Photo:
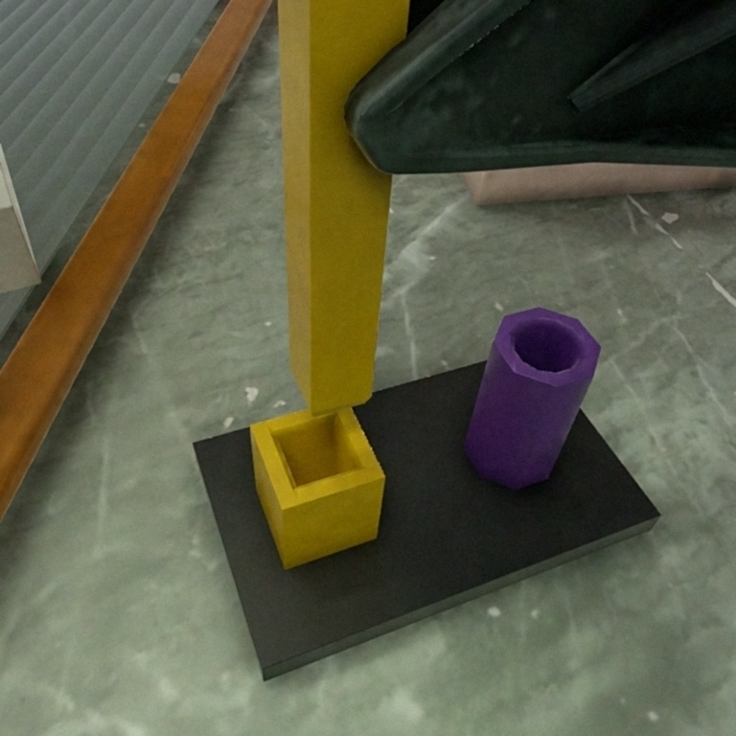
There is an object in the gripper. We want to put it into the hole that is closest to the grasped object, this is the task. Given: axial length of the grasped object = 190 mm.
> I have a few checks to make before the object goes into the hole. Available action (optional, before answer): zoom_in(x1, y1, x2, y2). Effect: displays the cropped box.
zoom_in(210, 200, 540, 530)
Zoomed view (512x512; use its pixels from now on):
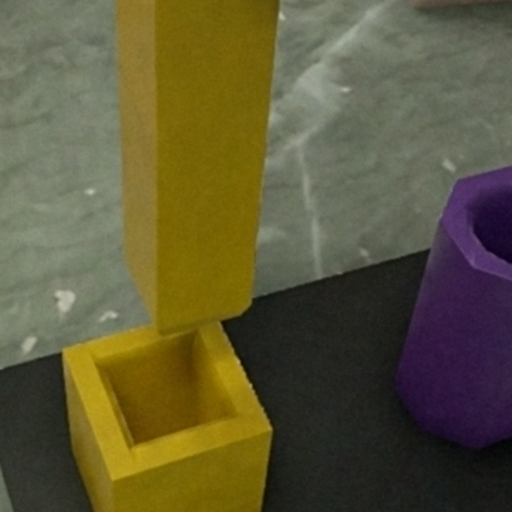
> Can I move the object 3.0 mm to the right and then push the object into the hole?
No. That move goes the wrong way. Shift the object 3.0 mm to the left. Then guide it straight in.
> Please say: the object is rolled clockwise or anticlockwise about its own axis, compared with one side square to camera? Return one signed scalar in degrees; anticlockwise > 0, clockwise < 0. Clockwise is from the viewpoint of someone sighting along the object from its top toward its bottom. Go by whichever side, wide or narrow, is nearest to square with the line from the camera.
22
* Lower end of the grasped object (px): [186, 295]
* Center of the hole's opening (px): [164, 387]
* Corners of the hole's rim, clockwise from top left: [96, 361], [196, 333], [235, 414], [130, 447]
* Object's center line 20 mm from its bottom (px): [189, 195]
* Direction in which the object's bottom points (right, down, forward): [-0.06, 0.67, 0.74]
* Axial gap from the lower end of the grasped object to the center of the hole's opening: 22.1 mm
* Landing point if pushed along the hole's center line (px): [183, 385]
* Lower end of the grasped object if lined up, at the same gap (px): [165, 297]
